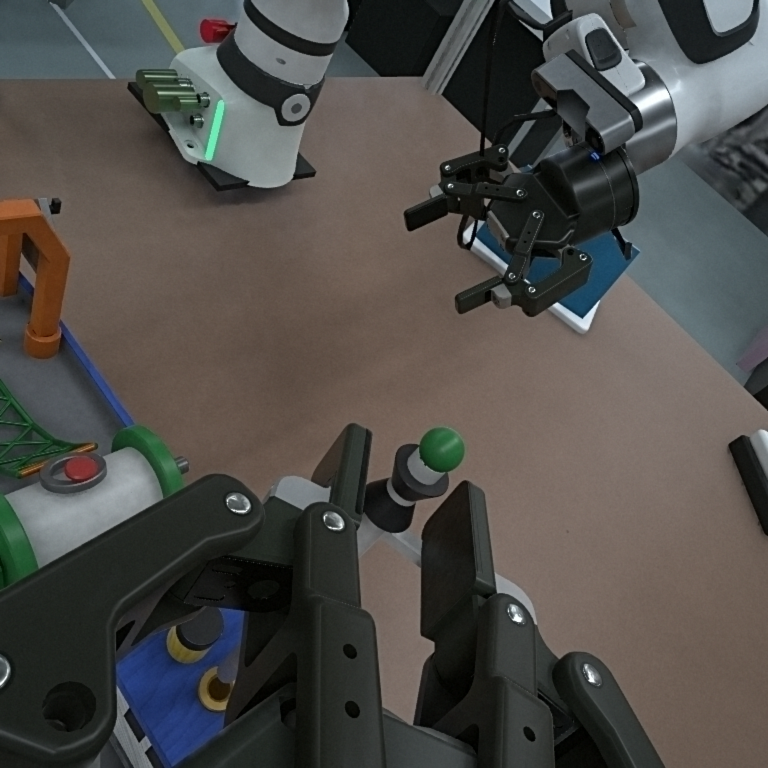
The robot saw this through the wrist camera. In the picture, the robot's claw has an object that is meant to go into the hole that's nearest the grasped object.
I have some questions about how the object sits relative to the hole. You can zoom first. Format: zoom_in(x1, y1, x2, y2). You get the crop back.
zoom_in(150, 640, 250, 740)
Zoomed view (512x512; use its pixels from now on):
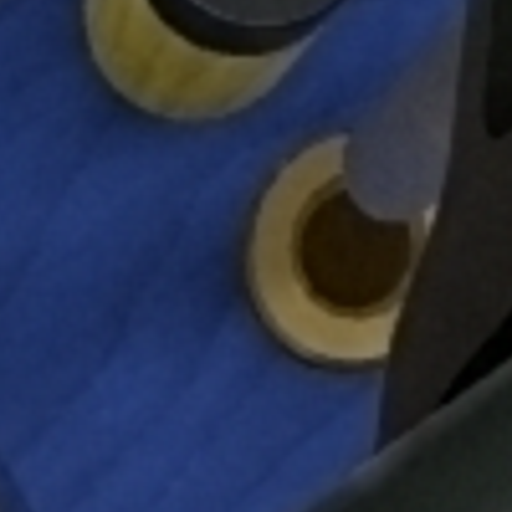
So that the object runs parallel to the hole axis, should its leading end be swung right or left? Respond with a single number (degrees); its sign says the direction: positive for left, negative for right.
-3
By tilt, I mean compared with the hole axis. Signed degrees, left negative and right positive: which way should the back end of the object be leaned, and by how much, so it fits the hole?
-3°
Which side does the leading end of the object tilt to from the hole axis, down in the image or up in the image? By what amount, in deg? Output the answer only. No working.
down, 4°
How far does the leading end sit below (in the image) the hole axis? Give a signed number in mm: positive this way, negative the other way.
-1.4
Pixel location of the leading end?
[385, 173]
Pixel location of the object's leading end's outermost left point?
[337, 165]
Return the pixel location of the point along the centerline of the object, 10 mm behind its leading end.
[435, 122]
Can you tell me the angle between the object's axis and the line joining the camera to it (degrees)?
27°
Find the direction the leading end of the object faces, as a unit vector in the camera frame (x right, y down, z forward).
[-0.50, 0.63, 0.60]
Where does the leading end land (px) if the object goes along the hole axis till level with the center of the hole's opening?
[339, 222]
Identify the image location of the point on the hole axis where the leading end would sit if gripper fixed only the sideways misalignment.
[407, 197]
